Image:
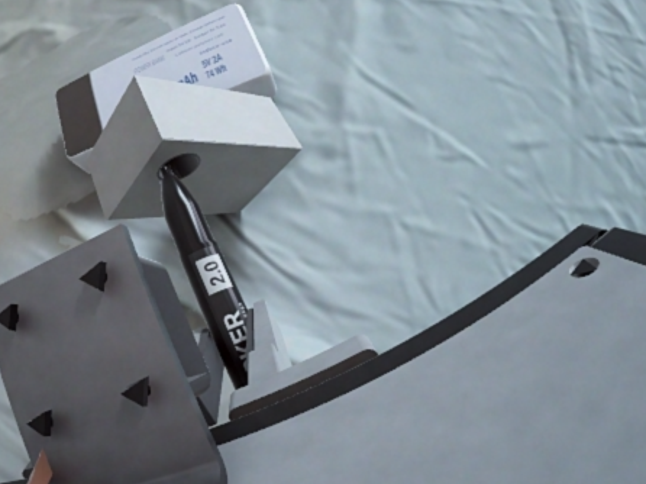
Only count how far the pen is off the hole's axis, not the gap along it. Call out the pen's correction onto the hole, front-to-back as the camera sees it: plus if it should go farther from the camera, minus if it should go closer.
+12.0 mm
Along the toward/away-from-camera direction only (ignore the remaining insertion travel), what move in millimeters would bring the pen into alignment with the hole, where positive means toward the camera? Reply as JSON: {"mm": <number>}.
{"mm": -12.0}
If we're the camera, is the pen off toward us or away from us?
toward us
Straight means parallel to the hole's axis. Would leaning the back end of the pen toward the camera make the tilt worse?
No
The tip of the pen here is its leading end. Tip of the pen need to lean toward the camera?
No
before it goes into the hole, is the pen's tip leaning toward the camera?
yes
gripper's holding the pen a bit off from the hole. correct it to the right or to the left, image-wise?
to the right
